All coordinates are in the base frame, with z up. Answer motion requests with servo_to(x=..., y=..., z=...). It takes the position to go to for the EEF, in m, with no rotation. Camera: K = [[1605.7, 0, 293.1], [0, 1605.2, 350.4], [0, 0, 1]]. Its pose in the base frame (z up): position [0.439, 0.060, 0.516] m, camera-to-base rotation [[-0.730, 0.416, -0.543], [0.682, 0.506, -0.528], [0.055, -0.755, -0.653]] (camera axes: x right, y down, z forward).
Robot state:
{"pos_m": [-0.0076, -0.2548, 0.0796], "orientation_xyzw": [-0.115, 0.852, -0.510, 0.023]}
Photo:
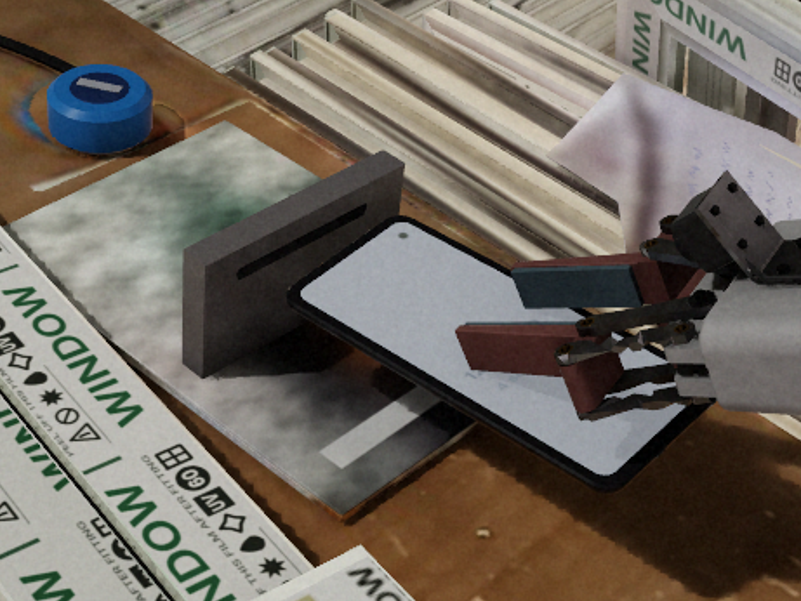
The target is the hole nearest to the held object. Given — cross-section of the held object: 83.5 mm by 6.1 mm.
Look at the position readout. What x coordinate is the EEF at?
-0.0076
